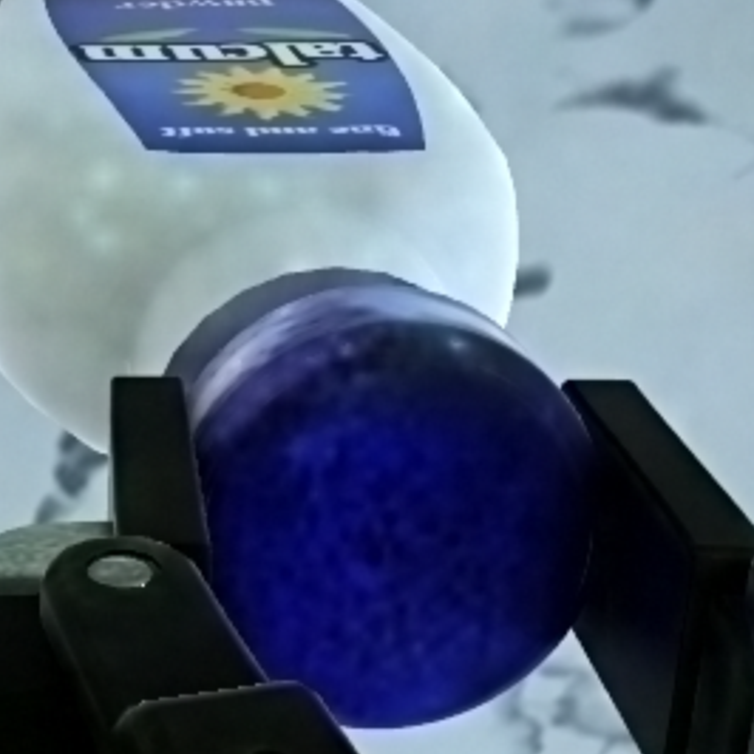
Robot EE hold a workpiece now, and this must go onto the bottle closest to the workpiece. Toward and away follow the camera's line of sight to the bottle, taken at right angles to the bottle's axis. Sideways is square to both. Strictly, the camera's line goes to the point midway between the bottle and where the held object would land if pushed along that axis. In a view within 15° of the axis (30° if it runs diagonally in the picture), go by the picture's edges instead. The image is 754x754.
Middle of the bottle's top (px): [321, 432]
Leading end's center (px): [363, 477]
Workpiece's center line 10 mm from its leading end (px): [383, 516]
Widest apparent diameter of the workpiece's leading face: 409 px
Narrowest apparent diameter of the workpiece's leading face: 370 px
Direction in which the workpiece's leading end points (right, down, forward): [-0.02, -0.26, 0.97]
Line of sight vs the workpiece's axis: 24°
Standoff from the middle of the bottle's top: 7.5 mm
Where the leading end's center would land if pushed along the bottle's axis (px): [347, 443]
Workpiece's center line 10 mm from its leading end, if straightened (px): [388, 528]

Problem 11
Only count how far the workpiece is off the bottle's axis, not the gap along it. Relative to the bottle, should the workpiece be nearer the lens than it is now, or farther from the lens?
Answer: Nearer

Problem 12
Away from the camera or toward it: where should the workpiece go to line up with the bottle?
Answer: Toward it

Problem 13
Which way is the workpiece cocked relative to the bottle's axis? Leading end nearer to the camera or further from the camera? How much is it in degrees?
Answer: 8° further

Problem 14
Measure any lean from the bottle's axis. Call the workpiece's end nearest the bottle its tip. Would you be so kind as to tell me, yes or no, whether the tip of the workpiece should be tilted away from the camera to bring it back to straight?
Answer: No

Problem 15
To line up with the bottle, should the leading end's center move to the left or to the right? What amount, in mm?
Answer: 1.9 mm left
